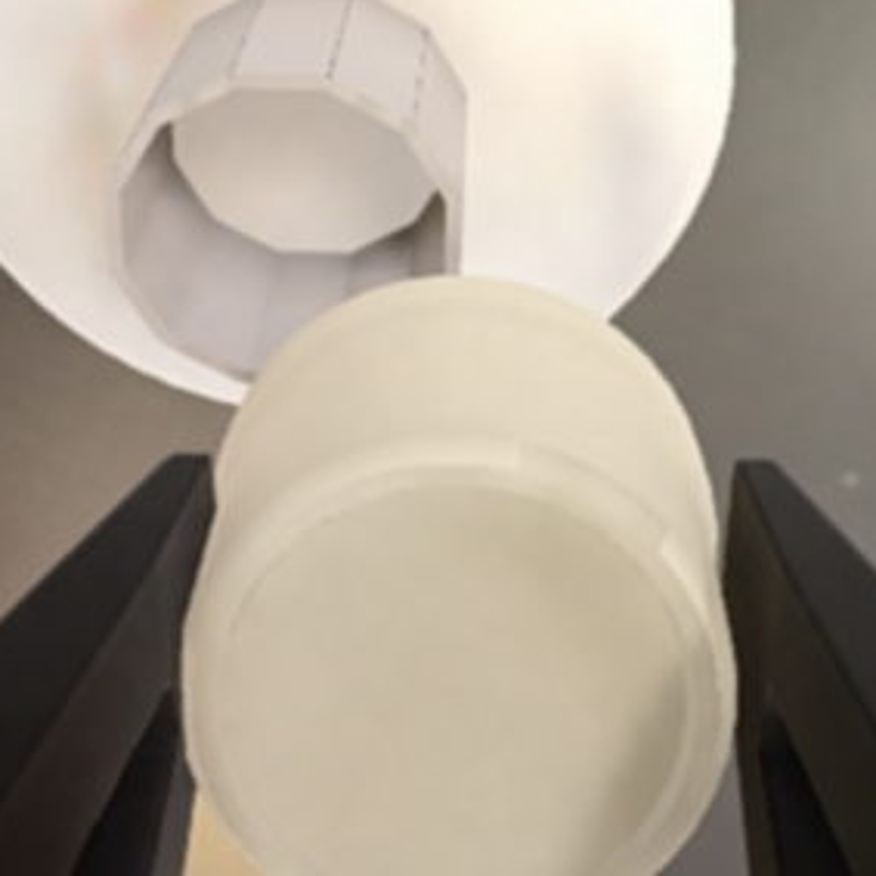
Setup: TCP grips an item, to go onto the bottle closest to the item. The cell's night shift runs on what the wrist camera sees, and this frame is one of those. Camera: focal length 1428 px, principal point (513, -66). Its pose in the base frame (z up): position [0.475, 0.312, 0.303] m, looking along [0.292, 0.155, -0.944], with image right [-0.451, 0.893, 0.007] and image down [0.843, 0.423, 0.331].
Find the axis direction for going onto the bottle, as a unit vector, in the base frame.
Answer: [0.00, 0.00, -1.00]

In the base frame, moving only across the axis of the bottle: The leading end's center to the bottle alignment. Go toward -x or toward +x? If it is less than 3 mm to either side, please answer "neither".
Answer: -x

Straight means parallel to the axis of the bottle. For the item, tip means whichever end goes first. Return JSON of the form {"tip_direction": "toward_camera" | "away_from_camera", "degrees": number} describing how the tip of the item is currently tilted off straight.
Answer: {"tip_direction": "away_from_camera", "degrees": 12}

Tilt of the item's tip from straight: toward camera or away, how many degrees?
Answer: Away, 12°

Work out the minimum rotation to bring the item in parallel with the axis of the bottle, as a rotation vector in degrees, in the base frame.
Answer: [-5, 11, 0]

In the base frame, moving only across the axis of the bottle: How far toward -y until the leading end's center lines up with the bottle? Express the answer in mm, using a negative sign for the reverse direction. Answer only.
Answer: 21.5

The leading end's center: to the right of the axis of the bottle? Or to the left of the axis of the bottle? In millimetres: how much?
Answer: Right, 18.4 mm

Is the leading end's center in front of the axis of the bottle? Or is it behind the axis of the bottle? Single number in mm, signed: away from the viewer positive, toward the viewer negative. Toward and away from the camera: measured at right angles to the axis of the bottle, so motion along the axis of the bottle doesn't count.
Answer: 13.1
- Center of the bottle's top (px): (284, 234)
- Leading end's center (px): (463, 504)
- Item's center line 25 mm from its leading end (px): (455, 707)
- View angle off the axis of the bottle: 32 deg
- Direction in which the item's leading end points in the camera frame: [-0.01, -0.13, 0.99]
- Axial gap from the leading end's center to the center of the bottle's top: 15.9 mm
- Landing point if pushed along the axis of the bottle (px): (468, 383)
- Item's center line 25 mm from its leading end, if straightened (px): (453, 775)
